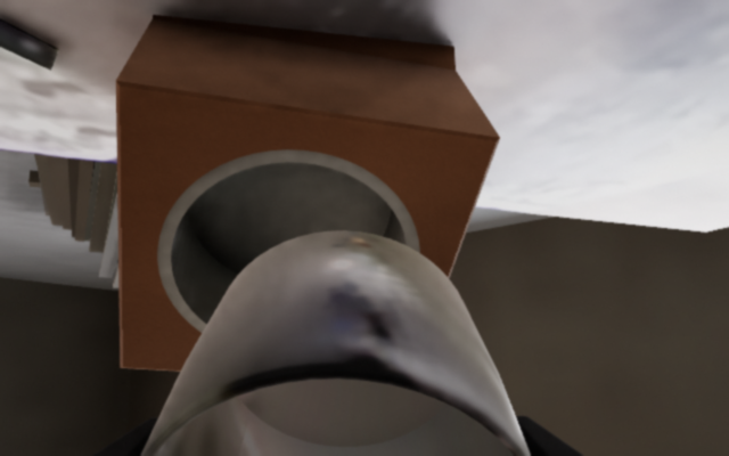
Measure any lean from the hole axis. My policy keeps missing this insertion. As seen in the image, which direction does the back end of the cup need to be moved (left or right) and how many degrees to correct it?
Right, 5 degrees
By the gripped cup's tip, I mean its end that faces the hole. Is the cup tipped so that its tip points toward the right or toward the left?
Its tip points toward the right.
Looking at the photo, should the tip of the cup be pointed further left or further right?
It should be pointed further left.
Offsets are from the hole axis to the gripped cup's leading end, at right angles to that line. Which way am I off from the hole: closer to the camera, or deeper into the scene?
Closer to the camera.
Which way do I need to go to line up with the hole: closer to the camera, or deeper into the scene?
Deeper into the scene.
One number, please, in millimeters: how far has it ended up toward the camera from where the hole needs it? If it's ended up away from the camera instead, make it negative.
+8 mm
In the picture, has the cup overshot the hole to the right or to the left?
It has overshot to the right.
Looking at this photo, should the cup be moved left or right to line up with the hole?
It should be moved left.
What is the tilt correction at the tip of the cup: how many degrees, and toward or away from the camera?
11° toward the camera
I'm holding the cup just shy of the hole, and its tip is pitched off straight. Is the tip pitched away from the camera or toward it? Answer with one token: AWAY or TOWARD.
AWAY
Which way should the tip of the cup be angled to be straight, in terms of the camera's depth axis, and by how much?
Toward the camera, 11°
